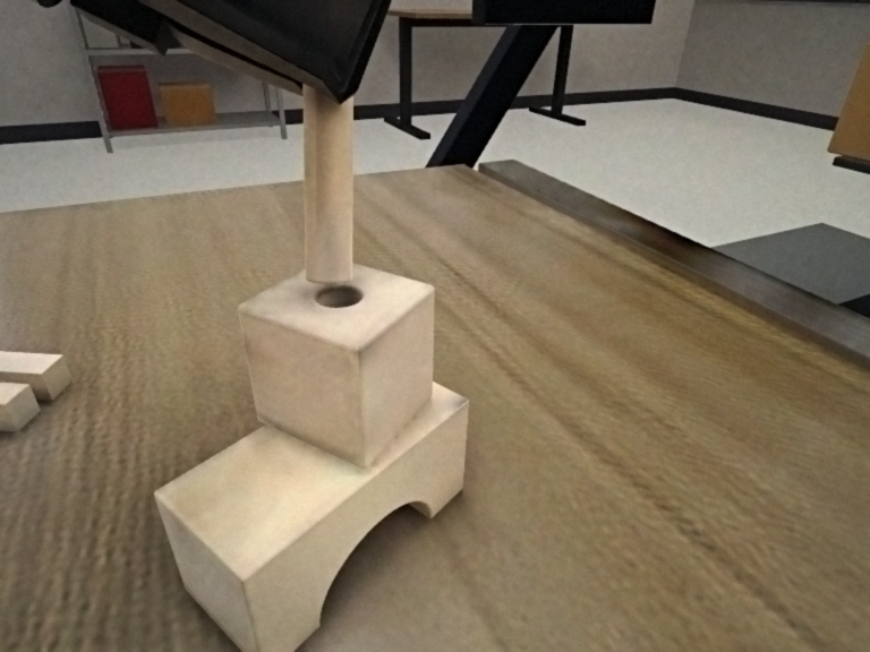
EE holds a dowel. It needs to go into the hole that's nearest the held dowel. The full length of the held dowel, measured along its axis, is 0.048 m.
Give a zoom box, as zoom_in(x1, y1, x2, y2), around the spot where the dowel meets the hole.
zoom_in(220, 20, 520, 320)
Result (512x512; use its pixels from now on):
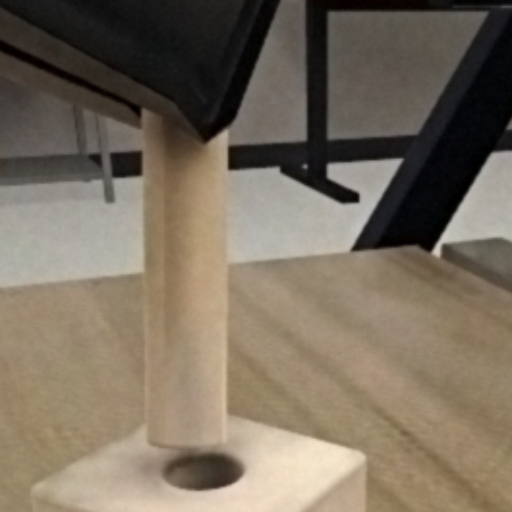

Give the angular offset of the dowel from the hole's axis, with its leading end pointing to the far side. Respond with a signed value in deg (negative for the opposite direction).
-18

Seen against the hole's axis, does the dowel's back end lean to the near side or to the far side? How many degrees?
Far side, 18°
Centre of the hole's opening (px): (203,469)
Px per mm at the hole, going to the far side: 3.9
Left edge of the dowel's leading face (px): (146,444)
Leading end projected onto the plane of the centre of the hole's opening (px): (188,468)
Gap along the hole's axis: 3.2 mm
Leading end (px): (186,444)

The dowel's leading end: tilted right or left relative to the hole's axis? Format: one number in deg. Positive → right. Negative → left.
-4

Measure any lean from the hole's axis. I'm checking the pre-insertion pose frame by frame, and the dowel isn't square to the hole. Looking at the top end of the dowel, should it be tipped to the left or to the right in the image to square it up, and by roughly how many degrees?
To the left, about 4°
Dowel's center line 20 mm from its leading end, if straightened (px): (172,277)
